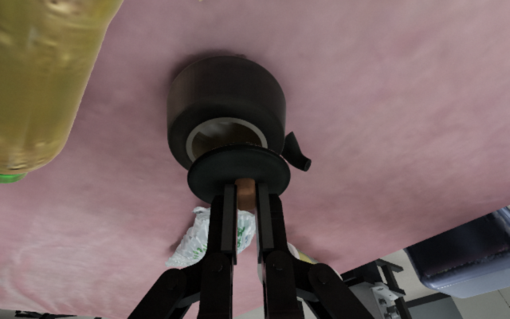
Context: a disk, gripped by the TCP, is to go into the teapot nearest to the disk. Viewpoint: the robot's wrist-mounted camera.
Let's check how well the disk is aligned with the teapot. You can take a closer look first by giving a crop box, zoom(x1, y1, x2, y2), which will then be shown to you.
zoom(150, 30, 340, 220)
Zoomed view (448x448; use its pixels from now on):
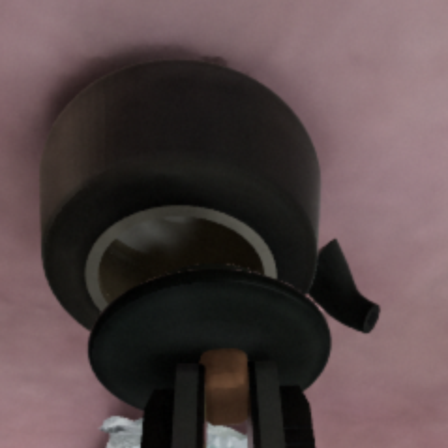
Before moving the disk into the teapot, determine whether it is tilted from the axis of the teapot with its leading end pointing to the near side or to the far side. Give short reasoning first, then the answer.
If it were straight, the disk would be seen about 48° from end-on
It's seen about 51° from end-on
Its rear end leans 51 - 48 = 3° to the far side, so its leading end points to the near side
Answer: Near side
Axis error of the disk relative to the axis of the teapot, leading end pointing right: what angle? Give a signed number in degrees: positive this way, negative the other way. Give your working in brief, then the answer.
Leading end at (210, 319)
20 mm back along its center line: (212, 383)
If it were straight, that would be at (211, 381)
The difference has a component of 0.6 px right
At about 4.16 px/mm, that's 0.6 / 4.16 = 0.1 mm
Its rear end leans asin(0.1 / 20) = 0° that way
Answer: 0
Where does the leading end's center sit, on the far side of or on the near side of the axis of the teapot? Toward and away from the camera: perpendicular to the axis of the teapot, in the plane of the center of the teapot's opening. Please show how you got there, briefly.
Leading end at (210, 319), teapot at (182, 282)
Gap along the axis ≈ 26.3 mm
Pushed straight in, it lands at (208, 252)
Its miss has a component of 30.4 px to the near side
Scale that way ≈ 2.46 px/mm
Offset = 30.4 / 2.46 = 12.4 mm
Answer: Near side
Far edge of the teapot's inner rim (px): (183, 337)
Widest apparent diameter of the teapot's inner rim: 167 px
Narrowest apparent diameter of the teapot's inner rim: 119 px
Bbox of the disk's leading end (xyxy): [129, 262, 289, 365]
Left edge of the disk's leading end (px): (129, 320)
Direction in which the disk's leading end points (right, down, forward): [-0.07, -0.76, 0.65]
